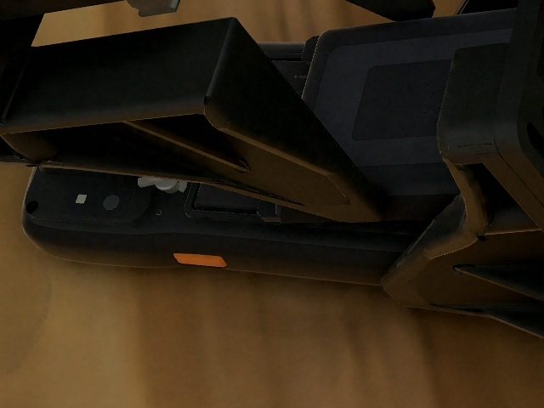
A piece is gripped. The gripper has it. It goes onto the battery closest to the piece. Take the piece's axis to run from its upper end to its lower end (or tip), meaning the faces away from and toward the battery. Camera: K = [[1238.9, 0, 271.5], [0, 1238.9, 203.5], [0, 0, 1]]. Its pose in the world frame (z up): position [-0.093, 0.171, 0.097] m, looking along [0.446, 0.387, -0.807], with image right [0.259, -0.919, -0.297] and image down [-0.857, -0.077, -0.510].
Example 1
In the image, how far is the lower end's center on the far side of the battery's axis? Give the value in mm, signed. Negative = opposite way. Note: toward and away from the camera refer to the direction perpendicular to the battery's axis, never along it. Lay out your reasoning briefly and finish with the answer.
Lower end at [441, 117], battery at [339, 133]
Gap along the axis ≈ 10.3 mm
Pushed straight on, it lands at [449, 140]
Its miss has a component of 46.2 px towards the camera
Scale that way ≈ 3.05 px/mm
Offset = 46.2 / 3.05 = 15.1 mm
Answer: -15.1
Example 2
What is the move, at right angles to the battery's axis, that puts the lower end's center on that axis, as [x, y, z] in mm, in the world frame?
[0.0, 30.1, 0.0]
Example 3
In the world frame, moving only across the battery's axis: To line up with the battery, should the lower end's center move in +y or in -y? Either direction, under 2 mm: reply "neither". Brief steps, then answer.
Move right ≈ -26.0 mm, along [0.50, -0.86, 0.00]
Move away from the camera ≈ 15.2 mm, along [0.86, 0.50, 0.00]
y: -26.0 × -0.86 + 15.2 × 0.5 = 30.0 mm
Answer: +y
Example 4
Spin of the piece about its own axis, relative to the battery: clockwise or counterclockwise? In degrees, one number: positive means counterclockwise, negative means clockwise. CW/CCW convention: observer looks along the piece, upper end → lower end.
1
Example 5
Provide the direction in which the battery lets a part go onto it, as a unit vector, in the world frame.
[0.00, 0.00, -1.00]
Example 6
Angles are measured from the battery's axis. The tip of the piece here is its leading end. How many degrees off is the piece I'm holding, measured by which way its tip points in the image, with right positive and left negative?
8°
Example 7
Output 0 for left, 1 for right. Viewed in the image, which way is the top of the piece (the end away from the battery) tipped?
0
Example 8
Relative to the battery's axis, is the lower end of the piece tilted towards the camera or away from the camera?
towards
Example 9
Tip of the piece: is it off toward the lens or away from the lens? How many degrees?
Toward the lens, 5°
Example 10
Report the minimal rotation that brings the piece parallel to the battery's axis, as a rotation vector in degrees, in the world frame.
[9, 0, 0]
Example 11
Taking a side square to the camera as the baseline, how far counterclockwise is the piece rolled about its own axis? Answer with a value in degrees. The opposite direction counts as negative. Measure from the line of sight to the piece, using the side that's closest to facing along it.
-34
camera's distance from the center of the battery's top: 33.4 cm
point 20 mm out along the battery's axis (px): [320, 90]
